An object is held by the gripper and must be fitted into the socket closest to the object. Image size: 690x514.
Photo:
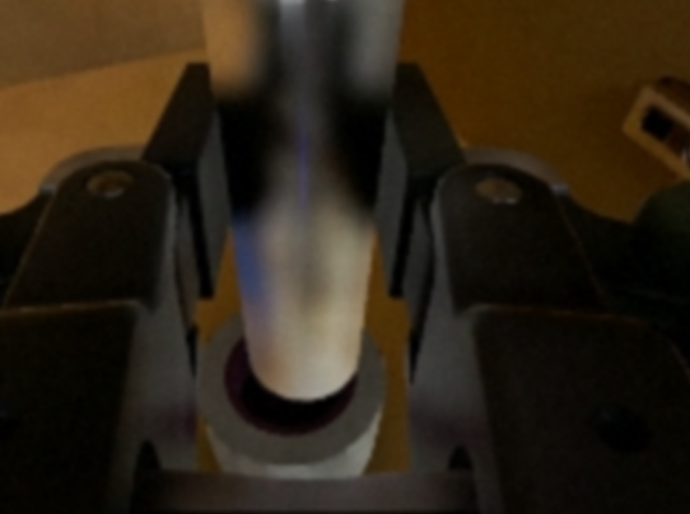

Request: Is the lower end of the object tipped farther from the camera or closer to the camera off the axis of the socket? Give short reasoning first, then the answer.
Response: Lower end at (303, 354)
50 mm back along its center line: (303, 186)
If it were straight, that would be at (301, 199)
The difference has a component of 12.9 px farther from the camera
At about 4.01 px/mm, that's 12.9 / 4.01 = 3.2 mm
Its rear end leans asin(3.2 / 50) = 4° that way, so its lower end points closer to the camera
=> closer
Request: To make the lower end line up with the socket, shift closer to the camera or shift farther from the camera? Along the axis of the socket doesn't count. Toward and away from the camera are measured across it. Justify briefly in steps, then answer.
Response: Lower end at (303, 354), socket at (290, 372)
Gap along the axis ≈ 15.6 mm
Pushed straight in, it lands at (304, 385)
Its miss has a component of 14.1 px closer to the camera
Scale that way ≈ 3.4 px/mm
Offset = 14.1 / 3.4 = 4.1 mm
=> farther
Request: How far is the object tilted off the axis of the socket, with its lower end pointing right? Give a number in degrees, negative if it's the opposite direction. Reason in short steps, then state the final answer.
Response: Lower end at (303, 354)
50 mm back along its center line: (303, 186)
If it were straight, that would be at (301, 199)
The difference has a component of 2.5 px right
At about 5.94 px/mm, that's 2.5 / 5.94 = 0.4 mm
Its rear end leans asin(0.4 / 50) = 0° that way
=> 0
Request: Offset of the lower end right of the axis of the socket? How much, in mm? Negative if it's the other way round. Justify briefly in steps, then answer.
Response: Lower end at (303, 354), socket at (290, 372)
Gap along the axis ≈ 15.6 mm
Pushed straight in, it lands at (304, 385)
Its miss has a component of 13.5 px right
Scale that way ≈ 3.79 px/mm
Offset = 13.5 / 3.79 = 3.6 mm
=> 3.6
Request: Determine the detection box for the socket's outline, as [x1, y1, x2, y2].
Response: [233, 324, 347, 426]
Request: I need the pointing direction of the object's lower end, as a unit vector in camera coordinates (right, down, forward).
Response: [0.01, 0.69, 0.73]
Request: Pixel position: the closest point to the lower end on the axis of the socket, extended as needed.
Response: (288, 340)
